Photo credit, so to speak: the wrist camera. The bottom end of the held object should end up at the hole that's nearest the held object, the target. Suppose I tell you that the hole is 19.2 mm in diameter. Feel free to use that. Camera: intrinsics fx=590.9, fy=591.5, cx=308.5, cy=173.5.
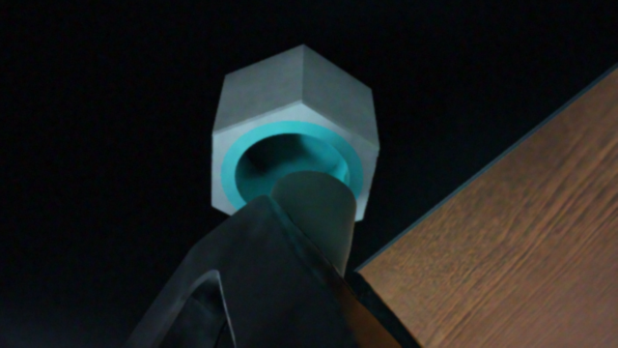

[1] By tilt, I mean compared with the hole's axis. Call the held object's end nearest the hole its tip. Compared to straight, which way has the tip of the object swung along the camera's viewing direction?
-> Toward the camera
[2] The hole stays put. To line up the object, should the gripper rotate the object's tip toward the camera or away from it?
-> Rotate the tip 4° away from the camera.
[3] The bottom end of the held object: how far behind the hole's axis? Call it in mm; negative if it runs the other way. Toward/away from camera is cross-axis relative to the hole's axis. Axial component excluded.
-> 0
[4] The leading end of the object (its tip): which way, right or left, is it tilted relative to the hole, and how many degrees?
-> Right, 9°
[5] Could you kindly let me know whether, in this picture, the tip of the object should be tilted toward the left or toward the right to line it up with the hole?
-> The tip should be tilted toward the left.
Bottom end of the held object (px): [313, 200]
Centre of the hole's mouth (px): [292, 179]
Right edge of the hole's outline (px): [349, 181]
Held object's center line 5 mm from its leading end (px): [308, 223]
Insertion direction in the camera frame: [0.01, -0.64, 0.77]
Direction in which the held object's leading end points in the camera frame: [0.17, -0.67, 0.72]
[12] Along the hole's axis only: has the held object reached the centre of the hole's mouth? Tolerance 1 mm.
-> No
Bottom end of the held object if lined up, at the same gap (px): [291, 199]
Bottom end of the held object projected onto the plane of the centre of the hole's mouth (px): [313, 180]
